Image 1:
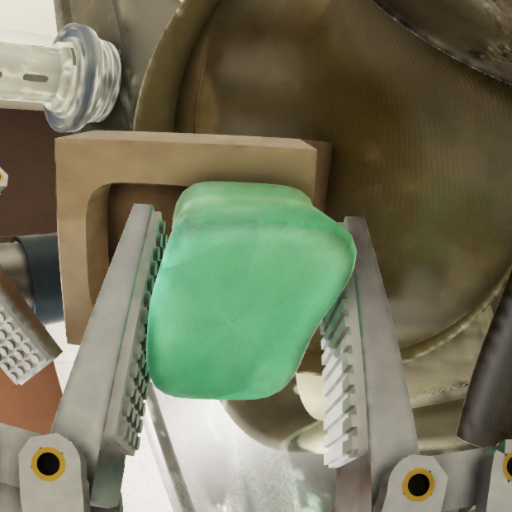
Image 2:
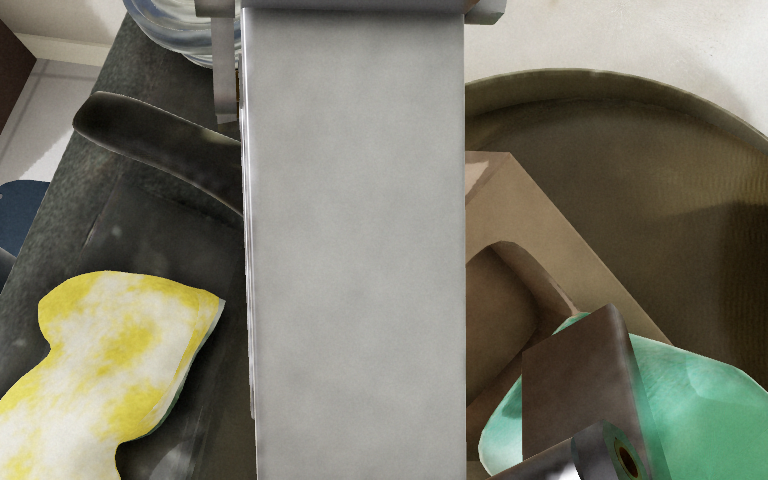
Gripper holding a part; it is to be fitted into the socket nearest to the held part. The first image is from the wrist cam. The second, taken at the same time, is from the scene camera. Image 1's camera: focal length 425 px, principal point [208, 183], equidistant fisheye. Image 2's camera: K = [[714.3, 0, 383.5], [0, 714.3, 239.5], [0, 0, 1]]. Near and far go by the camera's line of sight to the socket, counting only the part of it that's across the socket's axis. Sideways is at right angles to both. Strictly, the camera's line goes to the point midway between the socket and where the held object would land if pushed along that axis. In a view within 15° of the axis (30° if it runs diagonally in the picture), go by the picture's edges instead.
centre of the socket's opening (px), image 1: [150, 260]
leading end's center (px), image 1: [241, 262]
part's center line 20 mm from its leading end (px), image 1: [241, 285]
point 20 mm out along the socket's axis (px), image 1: [135, 287]
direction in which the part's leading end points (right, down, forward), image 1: [0.07, -0.09, 0.99]
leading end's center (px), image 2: [573, 420]
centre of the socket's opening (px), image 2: [490, 355]
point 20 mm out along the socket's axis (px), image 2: [535, 382]
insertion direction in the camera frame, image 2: [-0.34, -0.13, 0.93]
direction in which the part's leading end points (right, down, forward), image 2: [-0.40, -0.06, 0.92]
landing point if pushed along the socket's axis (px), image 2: [564, 415]
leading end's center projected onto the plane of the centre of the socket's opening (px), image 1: [241, 258]

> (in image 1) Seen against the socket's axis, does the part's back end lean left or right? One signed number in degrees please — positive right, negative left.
-1.3

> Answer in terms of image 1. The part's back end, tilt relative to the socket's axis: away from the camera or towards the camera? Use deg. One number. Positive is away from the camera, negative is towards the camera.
-5.3

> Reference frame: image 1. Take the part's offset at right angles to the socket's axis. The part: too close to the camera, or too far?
Too close

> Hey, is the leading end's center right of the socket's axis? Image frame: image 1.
yes

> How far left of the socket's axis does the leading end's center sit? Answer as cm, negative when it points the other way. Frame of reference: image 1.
-2.61
